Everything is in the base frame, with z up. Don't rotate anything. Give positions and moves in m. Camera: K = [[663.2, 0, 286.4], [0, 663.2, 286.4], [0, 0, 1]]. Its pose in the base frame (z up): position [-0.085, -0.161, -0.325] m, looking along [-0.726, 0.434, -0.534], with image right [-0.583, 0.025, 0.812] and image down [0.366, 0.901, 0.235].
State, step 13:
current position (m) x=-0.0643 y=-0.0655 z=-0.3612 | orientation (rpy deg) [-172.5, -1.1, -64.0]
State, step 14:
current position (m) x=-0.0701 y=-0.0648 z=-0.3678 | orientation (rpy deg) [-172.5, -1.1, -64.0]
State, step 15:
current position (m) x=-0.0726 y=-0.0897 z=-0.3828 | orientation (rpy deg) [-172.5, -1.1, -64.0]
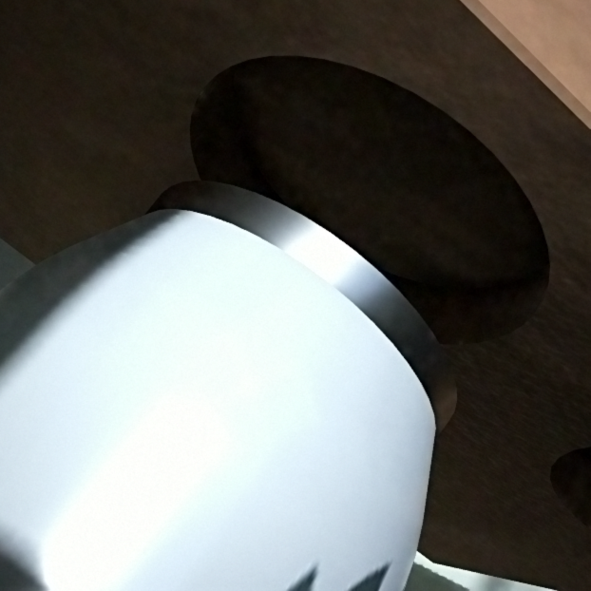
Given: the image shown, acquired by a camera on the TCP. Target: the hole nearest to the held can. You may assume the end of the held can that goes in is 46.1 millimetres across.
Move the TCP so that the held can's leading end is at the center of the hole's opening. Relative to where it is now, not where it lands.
x=-0.0108 y=-0.0090 z=0.0016
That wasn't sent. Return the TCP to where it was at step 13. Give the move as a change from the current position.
x=0.0083 y=0.0242 z=0.0216
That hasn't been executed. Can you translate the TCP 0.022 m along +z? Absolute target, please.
x=-0.0726 y=-0.0897 z=-0.3608
